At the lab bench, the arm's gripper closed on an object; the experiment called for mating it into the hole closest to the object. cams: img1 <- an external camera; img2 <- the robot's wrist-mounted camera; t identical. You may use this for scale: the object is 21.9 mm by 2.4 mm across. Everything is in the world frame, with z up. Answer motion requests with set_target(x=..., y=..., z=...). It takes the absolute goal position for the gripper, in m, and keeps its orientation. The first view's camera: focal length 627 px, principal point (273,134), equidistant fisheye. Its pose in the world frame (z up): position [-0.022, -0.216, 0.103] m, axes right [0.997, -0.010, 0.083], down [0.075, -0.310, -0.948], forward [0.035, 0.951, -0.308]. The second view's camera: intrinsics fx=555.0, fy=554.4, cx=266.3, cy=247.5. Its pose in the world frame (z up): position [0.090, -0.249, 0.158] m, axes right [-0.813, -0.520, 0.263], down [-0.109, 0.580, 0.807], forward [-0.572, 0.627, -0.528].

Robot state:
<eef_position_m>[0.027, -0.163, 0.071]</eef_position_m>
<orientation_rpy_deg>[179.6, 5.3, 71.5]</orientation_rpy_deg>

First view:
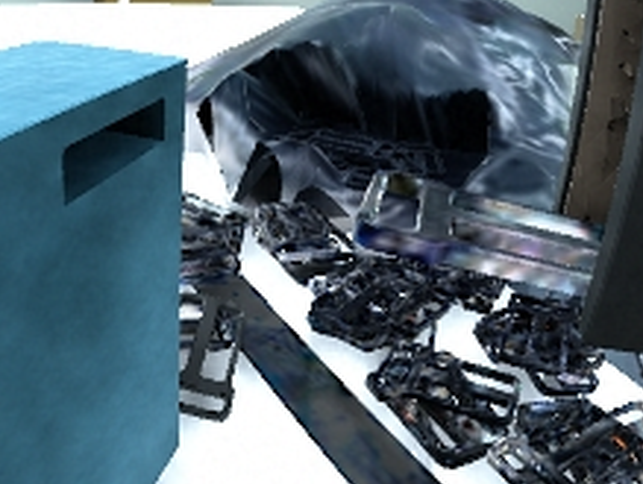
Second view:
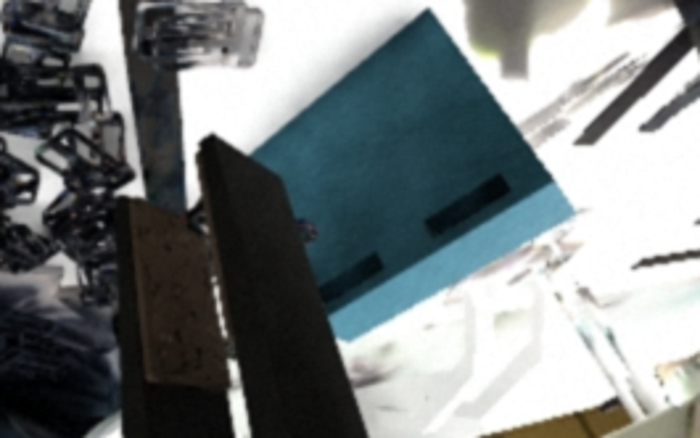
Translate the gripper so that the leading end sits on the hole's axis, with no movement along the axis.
set_target(x=0.027, y=-0.162, z=0.072)
